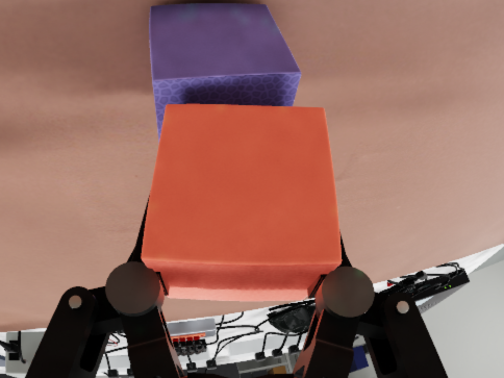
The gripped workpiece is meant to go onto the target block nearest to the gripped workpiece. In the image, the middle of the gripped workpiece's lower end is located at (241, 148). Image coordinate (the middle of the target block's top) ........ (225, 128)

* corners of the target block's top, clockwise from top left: (151, 80), (302, 72), (279, 164), (162, 175)
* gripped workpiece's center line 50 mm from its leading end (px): (239, 260)
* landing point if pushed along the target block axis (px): (237, 131)
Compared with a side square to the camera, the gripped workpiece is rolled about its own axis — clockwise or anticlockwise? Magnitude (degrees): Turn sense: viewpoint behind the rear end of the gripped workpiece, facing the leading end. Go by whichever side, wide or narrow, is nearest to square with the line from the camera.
clockwise, 2°
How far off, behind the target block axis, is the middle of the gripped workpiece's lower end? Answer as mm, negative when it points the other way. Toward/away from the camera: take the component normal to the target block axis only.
3.8
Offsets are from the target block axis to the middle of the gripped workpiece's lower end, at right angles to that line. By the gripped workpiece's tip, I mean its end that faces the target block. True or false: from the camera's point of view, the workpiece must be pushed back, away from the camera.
False
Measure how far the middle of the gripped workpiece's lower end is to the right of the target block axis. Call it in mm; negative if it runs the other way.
4.8
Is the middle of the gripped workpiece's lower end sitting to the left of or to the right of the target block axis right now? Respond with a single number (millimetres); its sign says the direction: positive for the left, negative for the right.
-4.8
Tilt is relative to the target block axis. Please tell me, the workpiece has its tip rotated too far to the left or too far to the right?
Too far to the right.
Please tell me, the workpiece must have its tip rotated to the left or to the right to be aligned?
To the left.
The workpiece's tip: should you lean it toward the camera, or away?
away
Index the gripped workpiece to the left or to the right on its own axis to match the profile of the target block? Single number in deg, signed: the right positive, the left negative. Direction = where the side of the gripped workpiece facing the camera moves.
3
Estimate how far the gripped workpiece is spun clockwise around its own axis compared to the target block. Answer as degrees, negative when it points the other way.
-3
